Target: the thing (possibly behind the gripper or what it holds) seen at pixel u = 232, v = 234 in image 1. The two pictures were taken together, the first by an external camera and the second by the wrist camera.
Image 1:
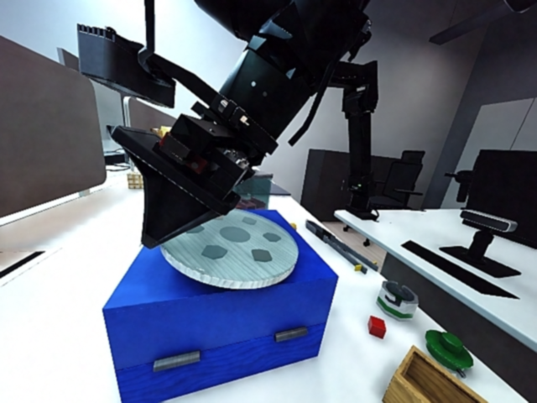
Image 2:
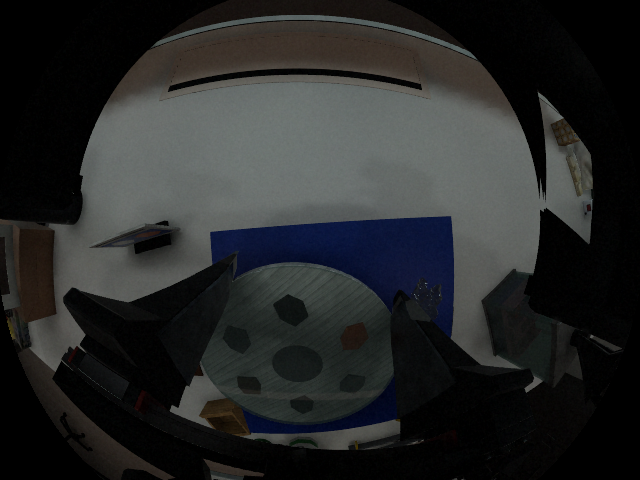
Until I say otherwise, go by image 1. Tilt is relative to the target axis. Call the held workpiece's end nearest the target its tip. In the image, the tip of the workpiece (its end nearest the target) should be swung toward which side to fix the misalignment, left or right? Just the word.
right

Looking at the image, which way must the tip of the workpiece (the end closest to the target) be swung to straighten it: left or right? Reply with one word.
right

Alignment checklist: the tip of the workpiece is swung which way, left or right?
left

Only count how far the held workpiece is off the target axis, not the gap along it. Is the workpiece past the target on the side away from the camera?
No

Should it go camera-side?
No.

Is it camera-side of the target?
Yes.

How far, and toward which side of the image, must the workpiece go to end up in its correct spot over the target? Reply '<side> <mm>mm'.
left 2.3mm
